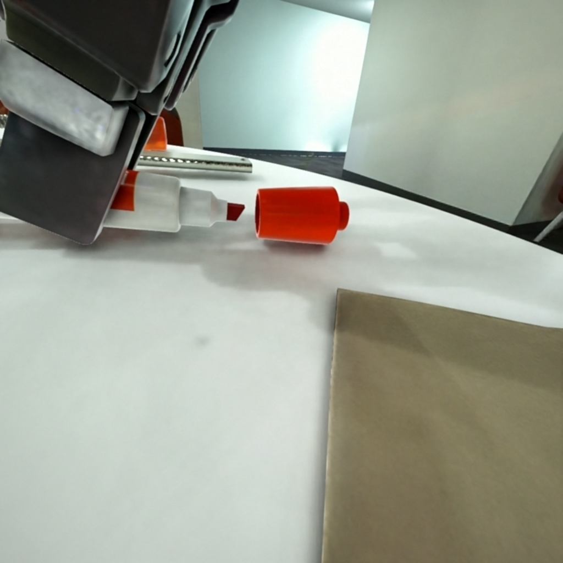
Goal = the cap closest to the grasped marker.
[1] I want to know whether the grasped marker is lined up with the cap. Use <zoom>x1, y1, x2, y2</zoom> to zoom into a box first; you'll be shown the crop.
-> <zoom>160, 170, 290, 300</zoom>
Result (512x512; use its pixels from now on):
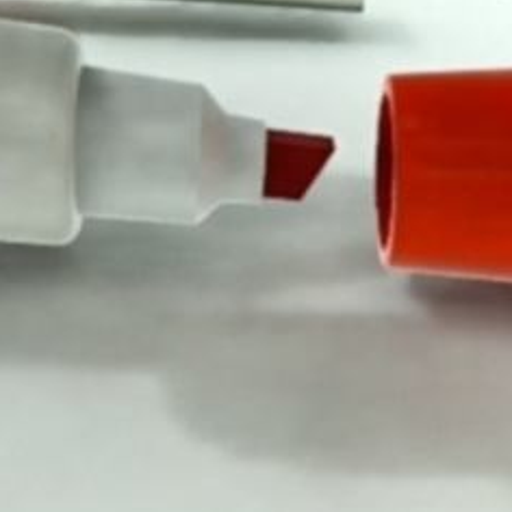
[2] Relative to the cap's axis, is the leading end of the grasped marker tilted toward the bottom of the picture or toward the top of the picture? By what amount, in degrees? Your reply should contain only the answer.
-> down, 4.7°
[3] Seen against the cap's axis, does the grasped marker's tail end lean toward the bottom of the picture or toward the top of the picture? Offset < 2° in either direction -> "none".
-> up
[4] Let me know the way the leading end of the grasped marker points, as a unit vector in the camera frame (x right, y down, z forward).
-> [0.96, 0.05, 0.27]
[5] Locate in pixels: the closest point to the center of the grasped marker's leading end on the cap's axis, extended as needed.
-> [339, 171]
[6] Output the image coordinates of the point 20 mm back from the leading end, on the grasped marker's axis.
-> [77, 129]
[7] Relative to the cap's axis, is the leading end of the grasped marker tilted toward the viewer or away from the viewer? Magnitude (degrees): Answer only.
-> away, 2.7°
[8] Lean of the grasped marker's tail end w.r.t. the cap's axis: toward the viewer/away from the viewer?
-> toward
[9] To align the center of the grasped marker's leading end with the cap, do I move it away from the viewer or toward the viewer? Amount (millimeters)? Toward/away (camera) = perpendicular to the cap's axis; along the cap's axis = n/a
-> toward, 7 mm
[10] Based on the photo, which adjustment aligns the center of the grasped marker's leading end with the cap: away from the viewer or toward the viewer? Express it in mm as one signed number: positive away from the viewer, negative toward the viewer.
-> -7
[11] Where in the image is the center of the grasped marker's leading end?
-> [332, 160]
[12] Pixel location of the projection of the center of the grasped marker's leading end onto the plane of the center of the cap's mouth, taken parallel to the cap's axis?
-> [374, 161]
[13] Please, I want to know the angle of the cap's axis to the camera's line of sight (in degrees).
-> 83.2°
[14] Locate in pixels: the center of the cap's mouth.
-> [384, 172]
